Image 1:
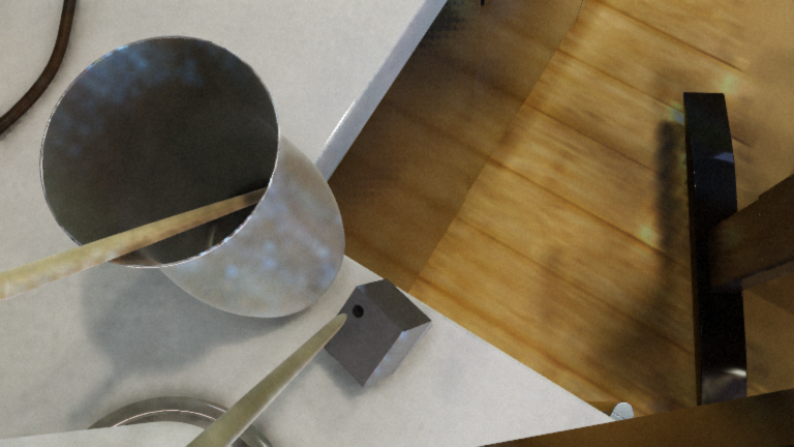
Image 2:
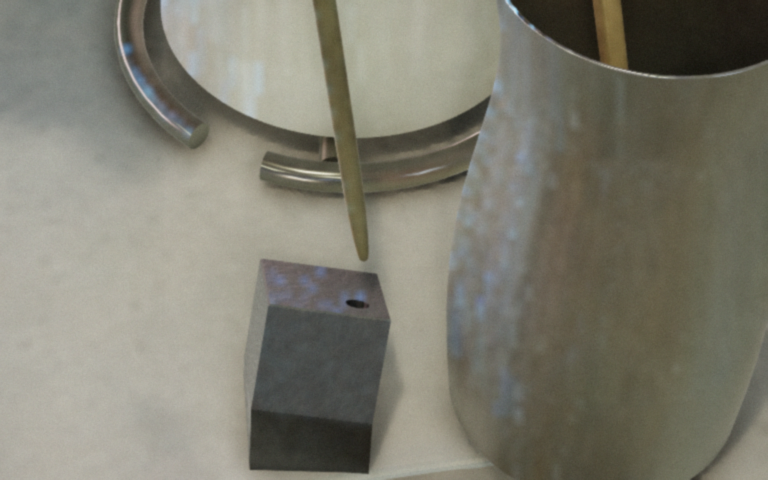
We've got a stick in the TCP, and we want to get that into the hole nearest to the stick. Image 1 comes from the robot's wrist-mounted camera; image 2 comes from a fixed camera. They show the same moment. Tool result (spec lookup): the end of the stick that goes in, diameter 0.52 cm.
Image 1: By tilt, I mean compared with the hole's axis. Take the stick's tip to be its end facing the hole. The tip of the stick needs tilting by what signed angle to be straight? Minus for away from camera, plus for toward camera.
+23°
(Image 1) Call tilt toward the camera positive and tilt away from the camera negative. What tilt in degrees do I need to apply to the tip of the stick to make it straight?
+23°
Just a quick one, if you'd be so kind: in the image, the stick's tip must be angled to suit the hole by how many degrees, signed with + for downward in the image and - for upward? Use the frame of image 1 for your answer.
+6°
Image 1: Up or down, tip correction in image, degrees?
Down 6°
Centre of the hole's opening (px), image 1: (358, 311)
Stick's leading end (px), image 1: (344, 315)
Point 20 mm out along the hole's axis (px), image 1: (334, 318)
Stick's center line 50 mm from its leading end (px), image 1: (322, 337)
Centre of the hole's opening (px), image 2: (357, 304)
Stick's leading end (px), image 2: (364, 260)
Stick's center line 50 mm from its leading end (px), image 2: (339, 97)
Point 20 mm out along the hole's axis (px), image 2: (370, 232)
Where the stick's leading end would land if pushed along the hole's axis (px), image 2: (356, 304)
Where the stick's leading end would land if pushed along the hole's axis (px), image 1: (358, 311)
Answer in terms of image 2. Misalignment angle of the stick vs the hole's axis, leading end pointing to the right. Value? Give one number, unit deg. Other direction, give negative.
15
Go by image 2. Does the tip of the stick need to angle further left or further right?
Further left
